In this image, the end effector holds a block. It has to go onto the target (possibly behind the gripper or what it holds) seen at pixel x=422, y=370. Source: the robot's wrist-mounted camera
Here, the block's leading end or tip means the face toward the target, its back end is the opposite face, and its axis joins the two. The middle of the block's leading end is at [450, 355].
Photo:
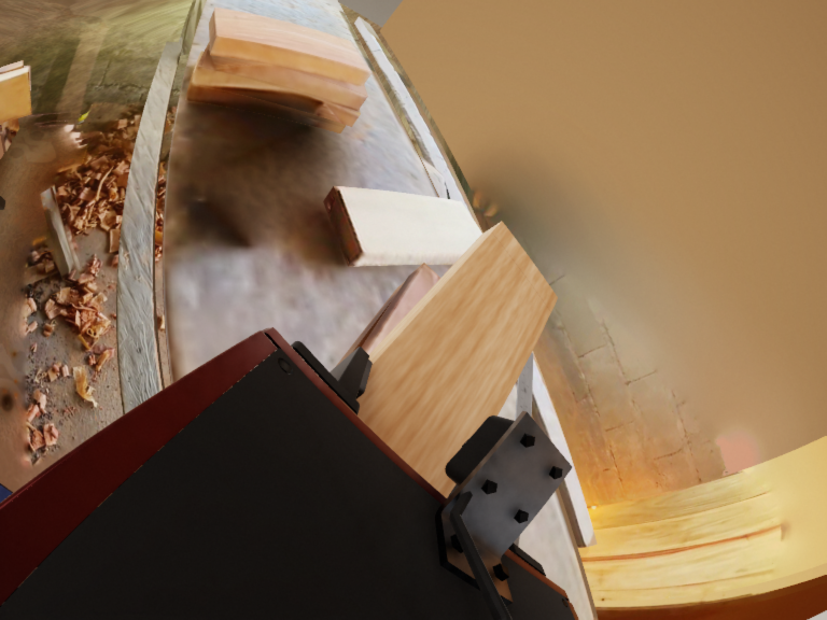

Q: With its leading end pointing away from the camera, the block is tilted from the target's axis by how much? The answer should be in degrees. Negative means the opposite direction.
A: 8

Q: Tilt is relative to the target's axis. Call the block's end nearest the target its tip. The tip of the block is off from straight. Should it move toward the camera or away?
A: toward

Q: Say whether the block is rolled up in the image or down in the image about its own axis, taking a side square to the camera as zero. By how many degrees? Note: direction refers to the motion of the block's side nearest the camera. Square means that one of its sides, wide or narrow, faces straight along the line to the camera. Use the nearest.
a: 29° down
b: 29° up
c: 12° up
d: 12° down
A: a

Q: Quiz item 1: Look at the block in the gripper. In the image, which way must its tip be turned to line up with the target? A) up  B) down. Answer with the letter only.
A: B

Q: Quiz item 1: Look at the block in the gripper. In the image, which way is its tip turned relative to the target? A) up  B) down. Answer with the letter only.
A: A

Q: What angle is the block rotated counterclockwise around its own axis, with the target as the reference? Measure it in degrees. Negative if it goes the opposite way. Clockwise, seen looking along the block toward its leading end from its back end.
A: -8
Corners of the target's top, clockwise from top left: [424, 261], [490, 324], [419, 515], [308, 443]
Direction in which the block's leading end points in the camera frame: [-0.54, 0.29, 0.79]
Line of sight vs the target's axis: 42°
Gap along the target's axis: 29.1 mm
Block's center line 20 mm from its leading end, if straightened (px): [472, 343]
